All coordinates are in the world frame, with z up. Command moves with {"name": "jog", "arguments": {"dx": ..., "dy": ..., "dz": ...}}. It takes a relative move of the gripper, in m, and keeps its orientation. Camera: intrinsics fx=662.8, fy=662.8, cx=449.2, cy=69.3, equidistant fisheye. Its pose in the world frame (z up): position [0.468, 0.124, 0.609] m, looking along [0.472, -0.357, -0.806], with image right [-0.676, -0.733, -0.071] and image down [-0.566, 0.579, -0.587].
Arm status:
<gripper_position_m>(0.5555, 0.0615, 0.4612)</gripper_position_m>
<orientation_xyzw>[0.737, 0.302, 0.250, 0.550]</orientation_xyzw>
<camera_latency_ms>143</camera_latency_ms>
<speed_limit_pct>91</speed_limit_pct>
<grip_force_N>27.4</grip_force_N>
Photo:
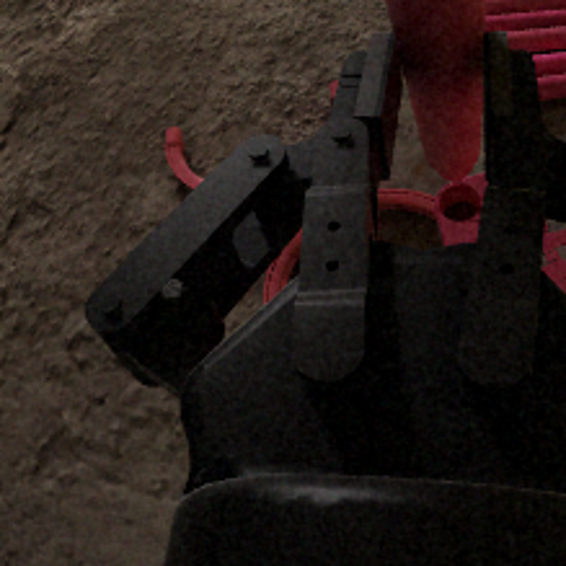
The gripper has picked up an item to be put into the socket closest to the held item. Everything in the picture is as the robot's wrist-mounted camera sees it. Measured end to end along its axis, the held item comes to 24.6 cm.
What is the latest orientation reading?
[0.737, 0.302, 0.250, 0.550]

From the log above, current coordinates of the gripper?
(0.5555, 0.0615, 0.4612)
